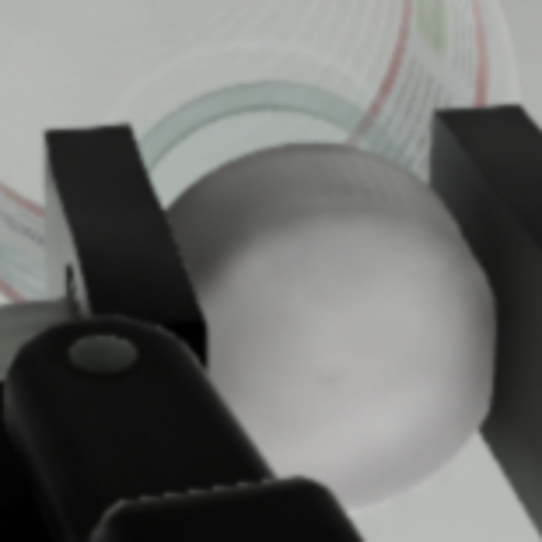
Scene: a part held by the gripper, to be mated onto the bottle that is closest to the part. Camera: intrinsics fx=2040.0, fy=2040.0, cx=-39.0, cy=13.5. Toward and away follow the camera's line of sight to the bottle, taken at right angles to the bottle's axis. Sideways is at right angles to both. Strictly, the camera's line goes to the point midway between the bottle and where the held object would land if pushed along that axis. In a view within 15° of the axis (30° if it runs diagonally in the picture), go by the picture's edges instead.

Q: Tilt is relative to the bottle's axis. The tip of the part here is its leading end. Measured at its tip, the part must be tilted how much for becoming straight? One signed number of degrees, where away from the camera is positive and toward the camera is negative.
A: +5°
